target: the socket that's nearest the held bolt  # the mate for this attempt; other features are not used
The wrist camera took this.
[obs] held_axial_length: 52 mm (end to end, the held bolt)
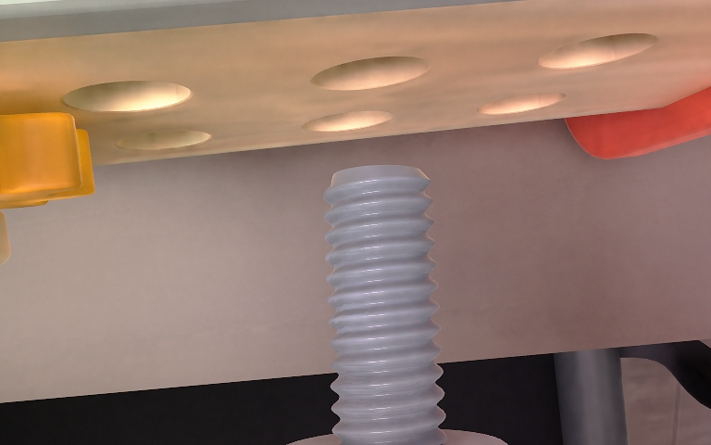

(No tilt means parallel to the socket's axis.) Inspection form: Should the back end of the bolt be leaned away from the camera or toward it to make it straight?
The back end should be leaned 4.2° away from the camera.
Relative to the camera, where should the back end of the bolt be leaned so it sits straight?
Away from the camera
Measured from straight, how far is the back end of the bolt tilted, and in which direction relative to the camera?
4.2°, toward the camera
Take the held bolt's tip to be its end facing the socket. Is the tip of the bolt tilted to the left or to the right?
The tip is tilted to the right.
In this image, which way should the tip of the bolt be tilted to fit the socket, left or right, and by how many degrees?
Left, 4.3 degrees
